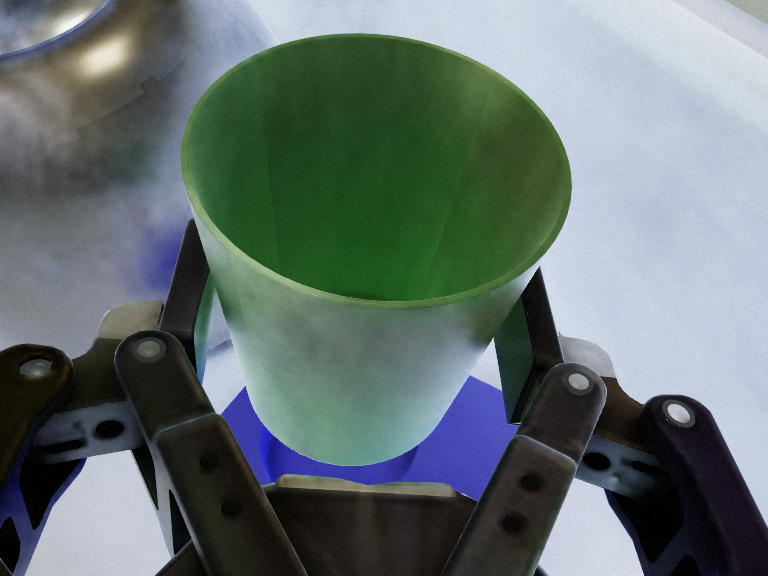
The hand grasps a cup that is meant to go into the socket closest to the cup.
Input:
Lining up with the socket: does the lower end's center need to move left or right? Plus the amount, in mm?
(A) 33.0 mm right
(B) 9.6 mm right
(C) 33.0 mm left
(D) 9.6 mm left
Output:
D
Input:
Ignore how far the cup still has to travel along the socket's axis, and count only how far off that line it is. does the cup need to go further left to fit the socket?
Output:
yes
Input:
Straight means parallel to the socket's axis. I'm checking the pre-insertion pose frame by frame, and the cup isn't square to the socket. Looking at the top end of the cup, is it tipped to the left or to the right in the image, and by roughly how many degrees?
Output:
To the right, about 13°
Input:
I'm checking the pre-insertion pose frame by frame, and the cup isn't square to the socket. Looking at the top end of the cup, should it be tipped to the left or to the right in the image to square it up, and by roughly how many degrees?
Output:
To the left, about 13°
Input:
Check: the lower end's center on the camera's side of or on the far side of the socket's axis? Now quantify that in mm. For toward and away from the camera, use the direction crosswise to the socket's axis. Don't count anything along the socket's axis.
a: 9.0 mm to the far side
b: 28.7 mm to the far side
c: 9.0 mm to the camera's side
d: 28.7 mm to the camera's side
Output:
d
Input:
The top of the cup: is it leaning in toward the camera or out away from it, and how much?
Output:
In toward the camera, 5 degrees
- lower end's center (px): (349,374)
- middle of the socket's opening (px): (338,433)
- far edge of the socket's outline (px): (316,370)
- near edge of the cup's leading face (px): (381,465)
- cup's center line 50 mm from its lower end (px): (365,260)
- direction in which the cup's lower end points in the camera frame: [-0.11, 0.61, 0.78]
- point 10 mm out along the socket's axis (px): (333,420)
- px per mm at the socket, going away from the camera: 2.3
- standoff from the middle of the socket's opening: 77.1 mm
